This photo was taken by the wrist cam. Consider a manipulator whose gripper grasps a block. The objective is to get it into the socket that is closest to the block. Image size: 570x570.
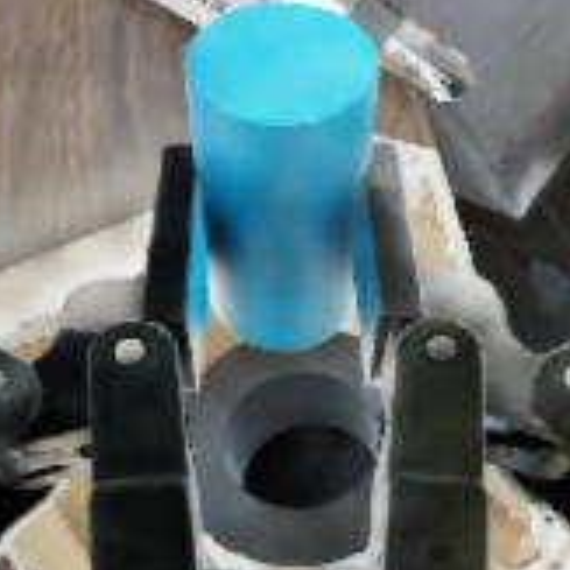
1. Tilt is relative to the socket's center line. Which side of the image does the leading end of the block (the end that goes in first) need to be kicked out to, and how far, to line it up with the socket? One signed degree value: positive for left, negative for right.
-6.4°
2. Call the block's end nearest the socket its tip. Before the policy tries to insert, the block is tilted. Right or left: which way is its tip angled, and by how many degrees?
Left, 6.4 degrees
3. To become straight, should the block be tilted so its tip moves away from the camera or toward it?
It should be tilted so its tip moves toward the camera.
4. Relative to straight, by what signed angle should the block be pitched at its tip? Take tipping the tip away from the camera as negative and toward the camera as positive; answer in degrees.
+2.0°
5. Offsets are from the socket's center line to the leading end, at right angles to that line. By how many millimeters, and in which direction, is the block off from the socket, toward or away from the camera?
17.9 mm away from the camera
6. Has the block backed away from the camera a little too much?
Yes
